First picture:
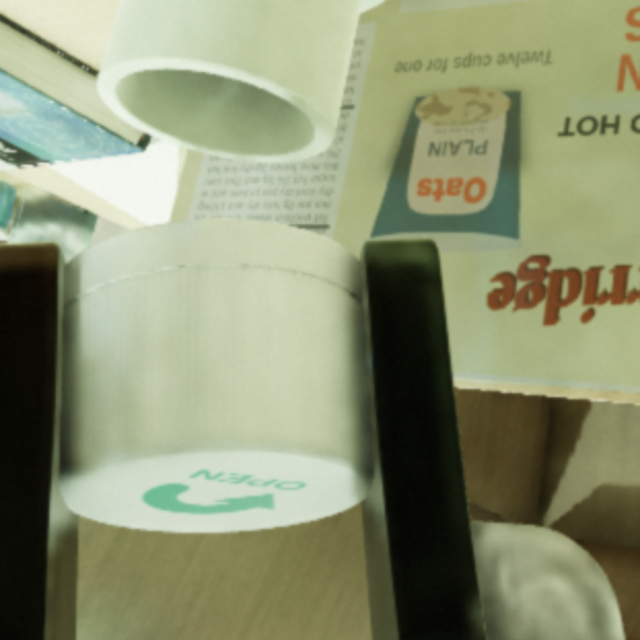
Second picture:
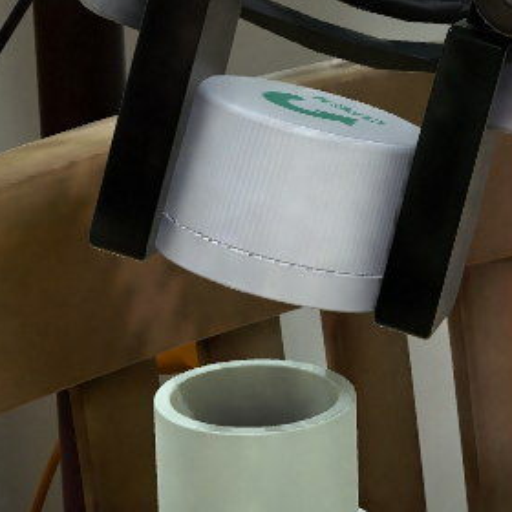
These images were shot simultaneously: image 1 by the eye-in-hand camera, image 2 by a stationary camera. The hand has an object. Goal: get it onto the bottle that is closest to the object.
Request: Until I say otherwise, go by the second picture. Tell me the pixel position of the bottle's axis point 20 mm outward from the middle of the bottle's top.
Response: (249, 242)
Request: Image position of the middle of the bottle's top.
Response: (255, 394)
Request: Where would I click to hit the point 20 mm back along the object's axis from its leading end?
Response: (315, 114)
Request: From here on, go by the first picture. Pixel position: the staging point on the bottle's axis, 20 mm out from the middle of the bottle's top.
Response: (169, 301)
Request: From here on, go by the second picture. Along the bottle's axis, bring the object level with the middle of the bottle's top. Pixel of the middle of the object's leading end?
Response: (278, 402)
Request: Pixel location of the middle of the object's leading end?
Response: (274, 271)
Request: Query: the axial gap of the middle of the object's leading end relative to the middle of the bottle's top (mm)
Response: 17.2 mm
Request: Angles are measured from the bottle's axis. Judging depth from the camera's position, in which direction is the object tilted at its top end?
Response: Away from the camera's position
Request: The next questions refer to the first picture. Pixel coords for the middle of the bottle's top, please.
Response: (214, 115)
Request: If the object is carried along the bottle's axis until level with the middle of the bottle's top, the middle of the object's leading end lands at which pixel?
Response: (248, 129)
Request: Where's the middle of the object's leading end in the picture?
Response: (212, 286)
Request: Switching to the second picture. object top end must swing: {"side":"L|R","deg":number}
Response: {"side":"L","deg":16}
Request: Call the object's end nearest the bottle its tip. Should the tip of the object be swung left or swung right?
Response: It should be swung right.
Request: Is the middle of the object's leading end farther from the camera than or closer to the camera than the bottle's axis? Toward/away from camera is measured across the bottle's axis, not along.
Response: Closer
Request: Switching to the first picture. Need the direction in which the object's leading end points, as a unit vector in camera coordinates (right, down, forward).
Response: [-0.03, -0.85, 0.52]
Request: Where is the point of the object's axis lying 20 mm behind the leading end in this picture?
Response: (216, 488)
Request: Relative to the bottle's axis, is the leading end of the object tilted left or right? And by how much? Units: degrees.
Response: Left, 13°
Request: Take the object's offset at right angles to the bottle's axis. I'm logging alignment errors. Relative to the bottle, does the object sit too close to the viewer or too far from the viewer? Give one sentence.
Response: It sits too far from the viewer.
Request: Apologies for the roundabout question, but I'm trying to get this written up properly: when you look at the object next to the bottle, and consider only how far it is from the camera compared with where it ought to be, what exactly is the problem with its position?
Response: It's too far from the camera
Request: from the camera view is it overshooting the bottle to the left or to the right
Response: to the right
